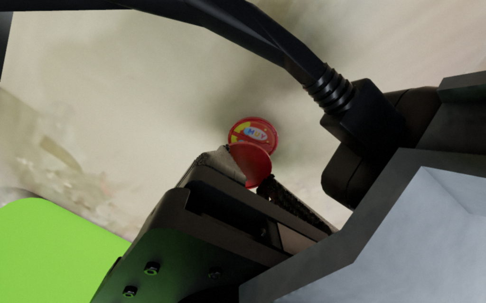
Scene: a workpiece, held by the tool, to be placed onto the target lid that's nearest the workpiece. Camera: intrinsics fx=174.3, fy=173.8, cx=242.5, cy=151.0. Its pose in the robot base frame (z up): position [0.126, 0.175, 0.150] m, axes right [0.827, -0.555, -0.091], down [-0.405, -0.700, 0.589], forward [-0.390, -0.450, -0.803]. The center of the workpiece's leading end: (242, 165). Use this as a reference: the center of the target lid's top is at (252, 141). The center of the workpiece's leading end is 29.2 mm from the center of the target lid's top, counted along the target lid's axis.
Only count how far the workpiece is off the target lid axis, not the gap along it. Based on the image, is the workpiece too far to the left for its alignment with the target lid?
Yes
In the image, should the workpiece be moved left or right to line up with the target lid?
Right
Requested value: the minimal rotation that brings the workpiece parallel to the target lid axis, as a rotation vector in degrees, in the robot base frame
[1, -5, 0]
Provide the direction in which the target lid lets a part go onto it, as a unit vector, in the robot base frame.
[0.00, 0.00, -1.00]
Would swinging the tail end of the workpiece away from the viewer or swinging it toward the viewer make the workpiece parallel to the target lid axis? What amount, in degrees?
Away, 4°
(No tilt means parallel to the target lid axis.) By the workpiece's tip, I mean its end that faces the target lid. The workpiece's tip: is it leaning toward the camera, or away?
away
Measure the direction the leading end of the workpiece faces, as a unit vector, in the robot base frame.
[-0.09, -0.02, -1.00]
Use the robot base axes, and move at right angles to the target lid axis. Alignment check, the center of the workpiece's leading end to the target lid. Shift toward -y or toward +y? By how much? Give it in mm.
+y, 1.4 mm
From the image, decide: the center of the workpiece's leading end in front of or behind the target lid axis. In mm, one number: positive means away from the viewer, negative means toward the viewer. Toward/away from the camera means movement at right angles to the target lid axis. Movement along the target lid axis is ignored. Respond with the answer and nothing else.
+7.1
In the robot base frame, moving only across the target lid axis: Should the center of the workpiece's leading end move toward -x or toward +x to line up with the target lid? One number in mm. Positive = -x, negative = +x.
-9.7
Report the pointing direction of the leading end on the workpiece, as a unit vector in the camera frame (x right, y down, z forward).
[0.03, -0.54, 0.84]
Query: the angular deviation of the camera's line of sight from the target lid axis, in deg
33°
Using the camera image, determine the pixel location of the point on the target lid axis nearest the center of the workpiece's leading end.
(251, 160)
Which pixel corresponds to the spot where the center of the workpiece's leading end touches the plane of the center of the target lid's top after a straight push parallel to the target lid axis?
(245, 146)
